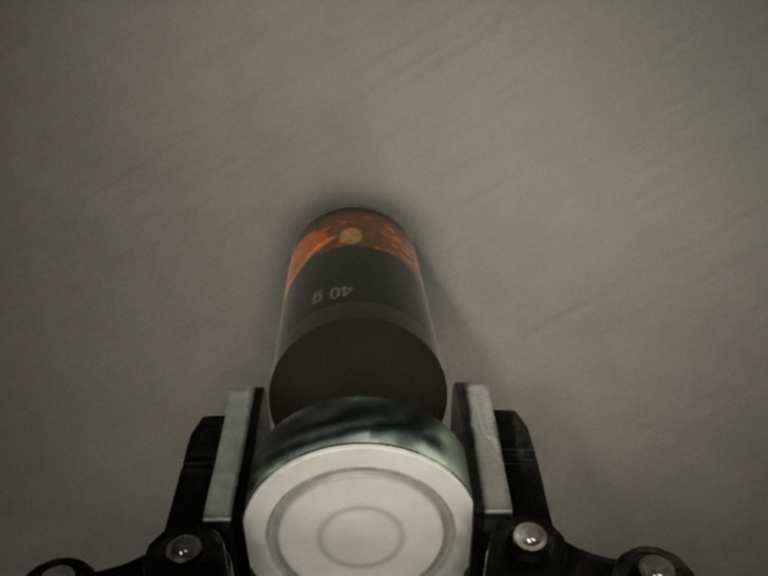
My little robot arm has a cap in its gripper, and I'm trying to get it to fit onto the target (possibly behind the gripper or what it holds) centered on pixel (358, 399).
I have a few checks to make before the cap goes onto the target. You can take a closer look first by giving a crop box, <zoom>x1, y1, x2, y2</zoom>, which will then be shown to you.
<zoom>160, 166, 570, 576</zoom>
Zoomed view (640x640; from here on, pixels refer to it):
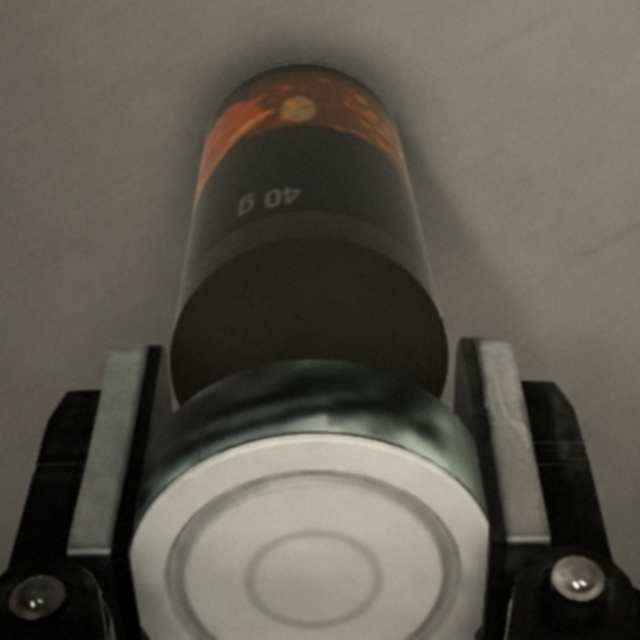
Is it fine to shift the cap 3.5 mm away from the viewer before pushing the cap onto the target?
Not yet. Swing the cap's tail end 8° toward the viewer, pivoting on its leading end. Then make that move, and slide it straight on.
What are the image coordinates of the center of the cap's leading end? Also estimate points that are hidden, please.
(312, 497)
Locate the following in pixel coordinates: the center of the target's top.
(309, 364)
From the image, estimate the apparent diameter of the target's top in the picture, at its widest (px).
278
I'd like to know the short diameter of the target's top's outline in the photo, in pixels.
242
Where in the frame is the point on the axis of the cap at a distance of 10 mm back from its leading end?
(313, 561)
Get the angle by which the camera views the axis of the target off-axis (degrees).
30
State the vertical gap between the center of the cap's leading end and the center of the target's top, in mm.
37.3
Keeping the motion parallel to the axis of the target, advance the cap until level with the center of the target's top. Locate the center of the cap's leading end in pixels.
(308, 342)
